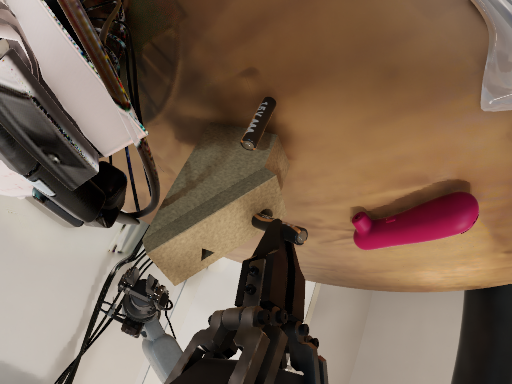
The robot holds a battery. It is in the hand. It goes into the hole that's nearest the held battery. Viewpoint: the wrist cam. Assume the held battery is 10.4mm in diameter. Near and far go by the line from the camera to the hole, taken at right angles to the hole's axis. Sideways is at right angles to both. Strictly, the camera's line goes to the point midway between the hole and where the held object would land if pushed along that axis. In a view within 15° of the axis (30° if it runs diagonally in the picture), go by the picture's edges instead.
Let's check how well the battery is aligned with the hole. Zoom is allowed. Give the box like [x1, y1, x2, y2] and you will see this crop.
[220, 180, 320, 280]
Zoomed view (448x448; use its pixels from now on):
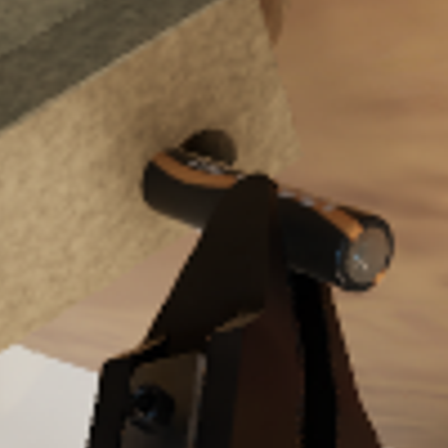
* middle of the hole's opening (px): [201, 165]
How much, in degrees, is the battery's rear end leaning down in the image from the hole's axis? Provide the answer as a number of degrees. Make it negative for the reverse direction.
-15
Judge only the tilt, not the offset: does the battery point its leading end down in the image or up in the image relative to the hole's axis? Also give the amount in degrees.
down, 15°
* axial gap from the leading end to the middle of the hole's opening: 3 mm
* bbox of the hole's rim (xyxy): [165, 128, 236, 200]
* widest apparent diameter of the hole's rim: 82 px
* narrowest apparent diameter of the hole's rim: 57 px
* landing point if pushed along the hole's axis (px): [156, 170]
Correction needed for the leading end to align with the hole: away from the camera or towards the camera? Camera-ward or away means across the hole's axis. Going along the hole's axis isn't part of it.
away
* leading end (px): [165, 180]
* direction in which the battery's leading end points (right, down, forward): [-0.58, -0.14, 0.80]
